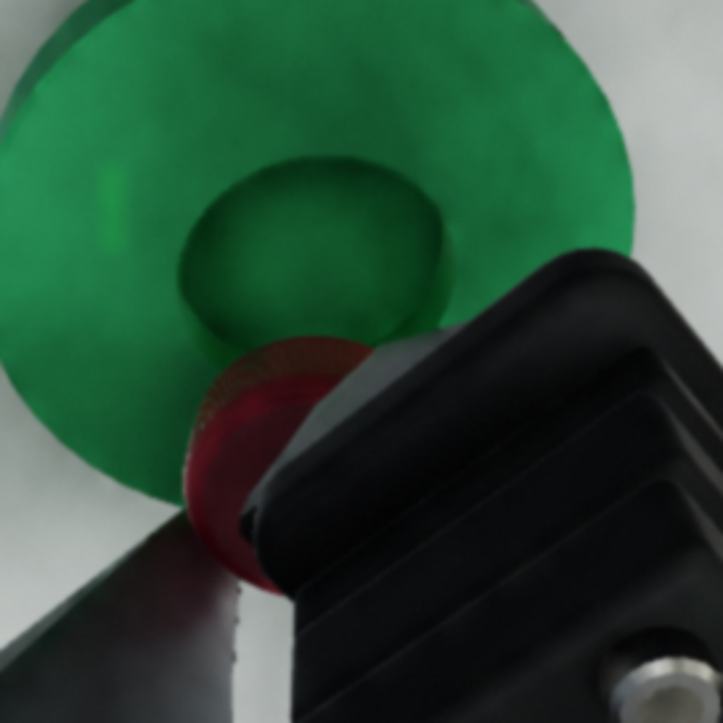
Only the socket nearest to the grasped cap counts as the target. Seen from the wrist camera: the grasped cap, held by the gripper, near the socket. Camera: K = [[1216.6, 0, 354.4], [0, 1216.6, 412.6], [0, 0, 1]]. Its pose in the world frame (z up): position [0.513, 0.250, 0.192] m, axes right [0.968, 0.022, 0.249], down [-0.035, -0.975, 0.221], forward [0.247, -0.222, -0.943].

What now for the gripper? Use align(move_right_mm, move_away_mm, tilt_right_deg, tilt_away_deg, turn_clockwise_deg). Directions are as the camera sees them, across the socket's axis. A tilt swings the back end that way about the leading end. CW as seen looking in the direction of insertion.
align(4.8, -18.7, 7, 13, 0)
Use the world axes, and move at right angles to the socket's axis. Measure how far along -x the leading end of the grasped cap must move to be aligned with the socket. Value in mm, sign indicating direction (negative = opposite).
+1
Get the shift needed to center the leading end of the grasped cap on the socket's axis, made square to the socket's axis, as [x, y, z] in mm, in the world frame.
[-0.8, 17.5, 8.2]
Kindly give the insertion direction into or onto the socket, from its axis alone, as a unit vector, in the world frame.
[0.06, 0.43, -0.90]
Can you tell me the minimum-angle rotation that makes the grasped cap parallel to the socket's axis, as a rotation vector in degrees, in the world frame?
[10, 9, 5]
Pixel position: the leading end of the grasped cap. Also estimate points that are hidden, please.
(316, 449)
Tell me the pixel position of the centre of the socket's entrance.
(318, 283)
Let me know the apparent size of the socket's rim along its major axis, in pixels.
282
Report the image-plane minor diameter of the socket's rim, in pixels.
236
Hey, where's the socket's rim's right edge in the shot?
(455, 252)
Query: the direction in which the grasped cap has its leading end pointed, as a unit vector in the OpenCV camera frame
[0.00, -0.46, 0.89]
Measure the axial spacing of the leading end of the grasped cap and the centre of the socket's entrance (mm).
8
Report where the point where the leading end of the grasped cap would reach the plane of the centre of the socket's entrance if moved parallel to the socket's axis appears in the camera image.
(308, 411)
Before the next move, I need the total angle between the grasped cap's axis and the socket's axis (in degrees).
14
